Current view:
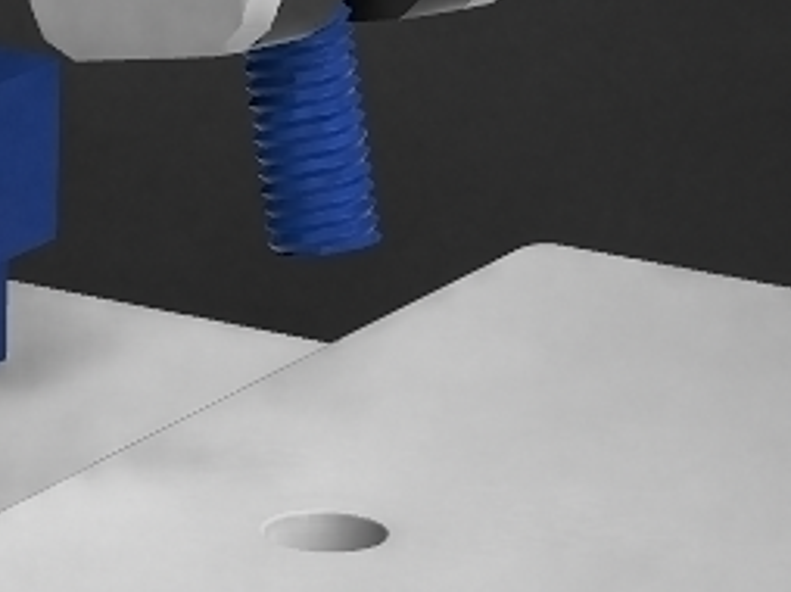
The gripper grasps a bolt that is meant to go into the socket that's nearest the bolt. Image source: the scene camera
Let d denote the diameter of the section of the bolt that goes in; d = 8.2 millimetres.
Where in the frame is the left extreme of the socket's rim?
(263, 528)

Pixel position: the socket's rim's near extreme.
(324, 550)

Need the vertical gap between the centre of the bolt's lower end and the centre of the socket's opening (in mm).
22 mm

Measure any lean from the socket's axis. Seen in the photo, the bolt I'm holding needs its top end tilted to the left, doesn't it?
No

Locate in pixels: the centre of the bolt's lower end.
(325, 245)

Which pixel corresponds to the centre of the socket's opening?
(325, 530)

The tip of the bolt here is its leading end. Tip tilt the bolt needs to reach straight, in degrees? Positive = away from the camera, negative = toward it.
+7°

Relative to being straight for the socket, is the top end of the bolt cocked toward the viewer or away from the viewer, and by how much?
Away from the viewer, 7°

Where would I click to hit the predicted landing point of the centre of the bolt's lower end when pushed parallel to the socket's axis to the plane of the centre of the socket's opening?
(316, 529)

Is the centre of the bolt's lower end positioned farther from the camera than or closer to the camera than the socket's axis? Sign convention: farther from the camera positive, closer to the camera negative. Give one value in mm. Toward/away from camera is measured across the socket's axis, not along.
0
